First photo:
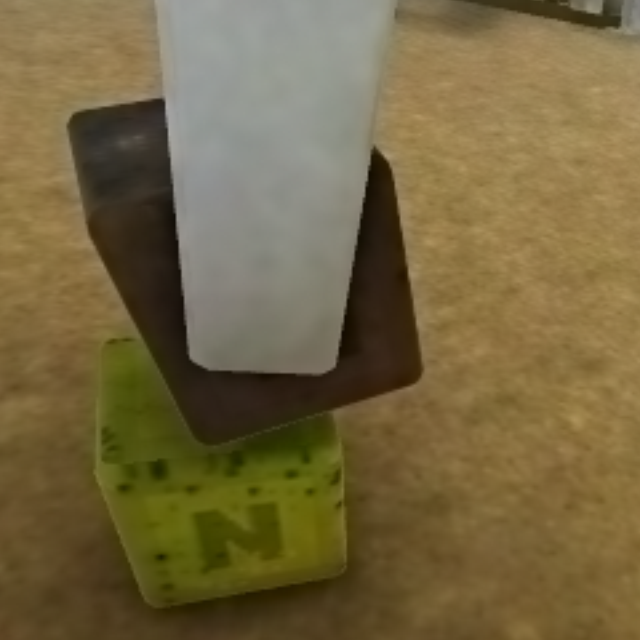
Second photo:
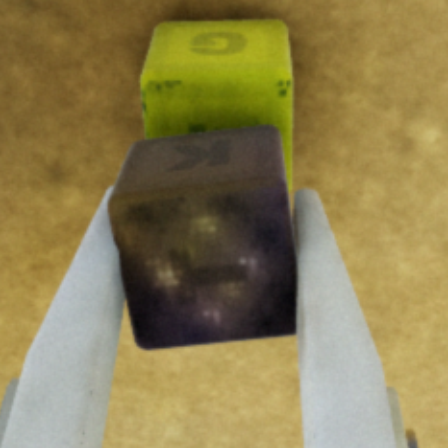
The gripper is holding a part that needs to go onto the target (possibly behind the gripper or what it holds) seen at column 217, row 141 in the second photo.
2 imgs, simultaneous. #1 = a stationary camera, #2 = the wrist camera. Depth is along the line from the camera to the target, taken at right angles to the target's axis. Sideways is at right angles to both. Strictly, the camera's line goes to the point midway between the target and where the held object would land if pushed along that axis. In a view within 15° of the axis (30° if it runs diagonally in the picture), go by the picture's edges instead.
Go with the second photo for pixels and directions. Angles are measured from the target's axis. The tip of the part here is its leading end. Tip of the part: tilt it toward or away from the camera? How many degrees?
Toward, 10°
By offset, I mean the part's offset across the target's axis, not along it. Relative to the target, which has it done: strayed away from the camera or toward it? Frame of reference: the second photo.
away
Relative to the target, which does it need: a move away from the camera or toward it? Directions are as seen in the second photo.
toward
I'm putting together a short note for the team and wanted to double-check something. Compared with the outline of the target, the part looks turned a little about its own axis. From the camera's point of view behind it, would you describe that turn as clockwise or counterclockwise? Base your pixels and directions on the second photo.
Counterclockwise
